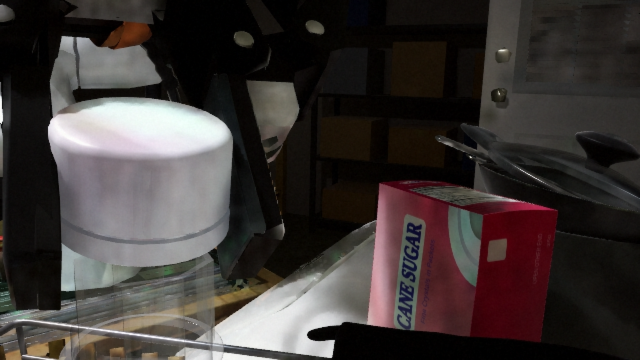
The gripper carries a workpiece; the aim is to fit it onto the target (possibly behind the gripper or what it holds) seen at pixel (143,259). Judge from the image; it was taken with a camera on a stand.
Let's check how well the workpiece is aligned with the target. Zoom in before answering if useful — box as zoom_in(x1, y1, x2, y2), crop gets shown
zoom_in(10, 80, 290, 360)
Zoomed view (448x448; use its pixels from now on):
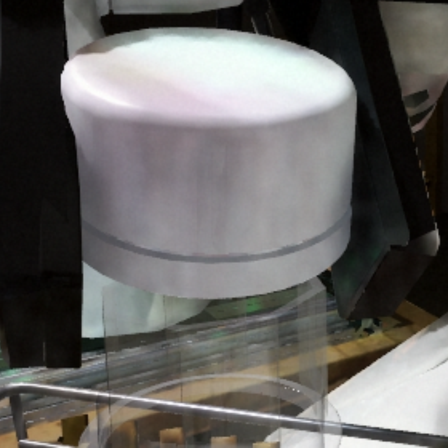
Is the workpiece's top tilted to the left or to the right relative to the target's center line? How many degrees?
3.0 degrees right
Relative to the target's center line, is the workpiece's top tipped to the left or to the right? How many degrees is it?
3.0 degrees right
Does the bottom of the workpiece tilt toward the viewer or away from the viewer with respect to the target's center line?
away
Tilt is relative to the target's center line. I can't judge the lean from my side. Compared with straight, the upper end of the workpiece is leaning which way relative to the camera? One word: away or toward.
toward
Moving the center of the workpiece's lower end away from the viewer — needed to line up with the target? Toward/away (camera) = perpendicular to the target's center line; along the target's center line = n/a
yes
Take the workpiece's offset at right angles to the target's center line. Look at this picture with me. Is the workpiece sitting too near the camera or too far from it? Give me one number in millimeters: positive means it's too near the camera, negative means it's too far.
+1.5 mm
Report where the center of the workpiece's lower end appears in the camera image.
[213, 224]
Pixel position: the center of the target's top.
[213, 287]
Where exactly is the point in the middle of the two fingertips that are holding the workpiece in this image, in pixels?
[230, 318]
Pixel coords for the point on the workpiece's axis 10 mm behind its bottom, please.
[215, 147]
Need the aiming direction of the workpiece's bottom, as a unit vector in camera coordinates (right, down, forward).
[-0.16, 0.90, 0.41]
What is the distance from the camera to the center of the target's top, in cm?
10.8 cm
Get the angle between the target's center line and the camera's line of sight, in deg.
70.9
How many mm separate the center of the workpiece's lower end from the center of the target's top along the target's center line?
8.4 mm
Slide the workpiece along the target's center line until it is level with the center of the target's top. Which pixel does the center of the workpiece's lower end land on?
[216, 291]
